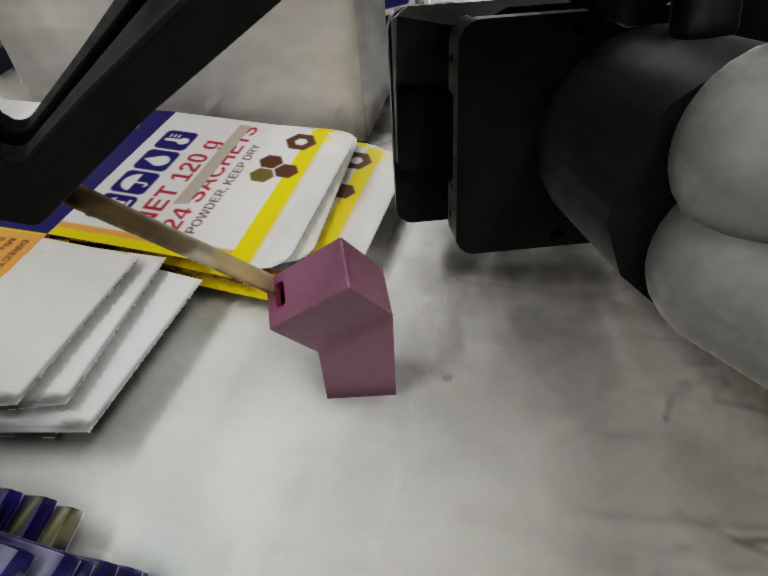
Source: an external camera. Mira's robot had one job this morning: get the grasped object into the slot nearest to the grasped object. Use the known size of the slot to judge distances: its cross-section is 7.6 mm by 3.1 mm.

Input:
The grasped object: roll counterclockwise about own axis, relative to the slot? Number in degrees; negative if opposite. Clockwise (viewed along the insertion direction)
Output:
1
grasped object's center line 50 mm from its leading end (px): [82, 198]
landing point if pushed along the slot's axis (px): [273, 285]
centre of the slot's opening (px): [279, 294]
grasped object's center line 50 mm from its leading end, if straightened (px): [97, 187]
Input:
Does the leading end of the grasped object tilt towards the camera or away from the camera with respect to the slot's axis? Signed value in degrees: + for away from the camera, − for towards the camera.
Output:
-5
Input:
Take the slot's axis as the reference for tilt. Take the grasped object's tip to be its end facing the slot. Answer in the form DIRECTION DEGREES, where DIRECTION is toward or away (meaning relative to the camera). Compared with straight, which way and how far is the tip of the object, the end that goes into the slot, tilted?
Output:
toward 5
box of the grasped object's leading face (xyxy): [269, 274, 274, 294]
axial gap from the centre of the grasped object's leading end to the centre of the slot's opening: 0.7 mm
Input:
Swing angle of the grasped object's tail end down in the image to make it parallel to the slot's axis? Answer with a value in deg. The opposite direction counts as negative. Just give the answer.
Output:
-4
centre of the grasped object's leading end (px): [271, 284]
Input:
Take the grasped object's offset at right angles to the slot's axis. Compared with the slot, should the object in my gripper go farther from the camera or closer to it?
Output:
It should go closer to the camera.
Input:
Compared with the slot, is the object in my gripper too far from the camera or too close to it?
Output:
It's too far from the camera.
